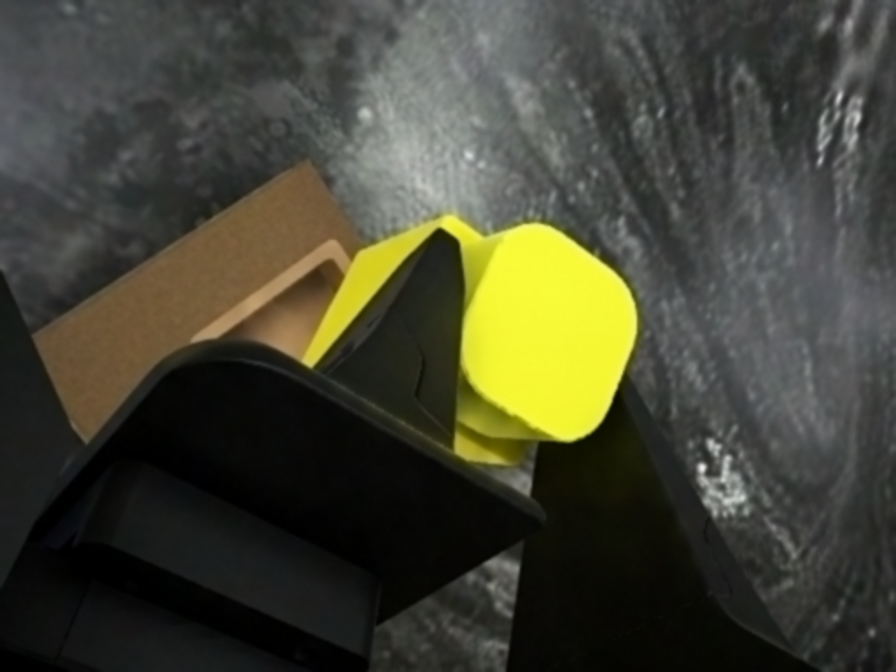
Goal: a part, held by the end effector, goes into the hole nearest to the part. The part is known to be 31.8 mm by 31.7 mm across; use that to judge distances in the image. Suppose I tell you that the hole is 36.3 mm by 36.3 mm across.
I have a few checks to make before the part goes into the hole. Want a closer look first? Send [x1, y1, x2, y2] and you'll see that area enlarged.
[160, 100, 680, 620]
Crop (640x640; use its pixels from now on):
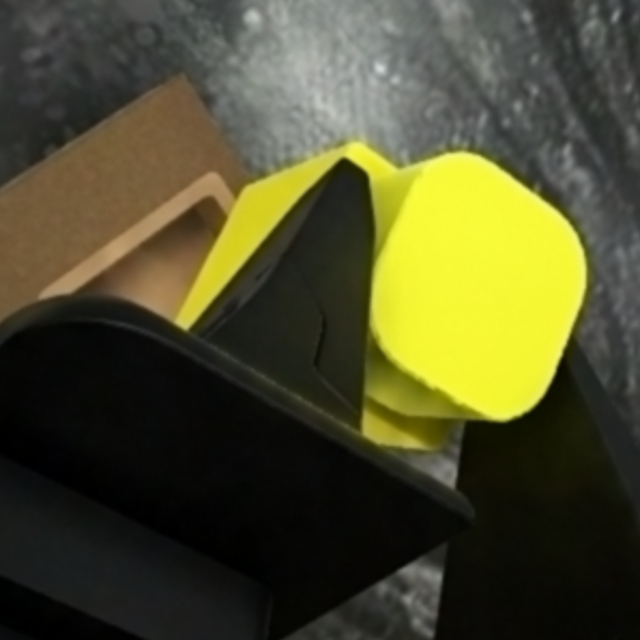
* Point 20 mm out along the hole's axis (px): [232, 323]
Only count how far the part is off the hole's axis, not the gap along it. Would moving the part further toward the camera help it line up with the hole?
Yes
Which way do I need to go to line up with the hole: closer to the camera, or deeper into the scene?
Closer to the camera.
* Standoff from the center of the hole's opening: 34 mm
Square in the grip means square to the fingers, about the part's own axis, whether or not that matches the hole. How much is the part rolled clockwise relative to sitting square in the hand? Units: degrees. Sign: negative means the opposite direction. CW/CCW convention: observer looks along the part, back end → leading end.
-1
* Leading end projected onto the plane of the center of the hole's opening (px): [208, 310]
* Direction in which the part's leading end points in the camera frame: [-0.48, 0.07, 0.87]
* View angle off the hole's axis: 21 degrees
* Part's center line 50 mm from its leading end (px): [450, 290]
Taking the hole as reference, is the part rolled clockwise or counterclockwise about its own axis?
Counterclockwise
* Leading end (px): [282, 312]
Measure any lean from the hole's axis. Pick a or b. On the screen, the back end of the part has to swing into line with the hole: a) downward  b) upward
a
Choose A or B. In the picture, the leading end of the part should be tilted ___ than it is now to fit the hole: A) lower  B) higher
B
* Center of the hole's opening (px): [192, 321]
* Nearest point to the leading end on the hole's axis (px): [264, 324]
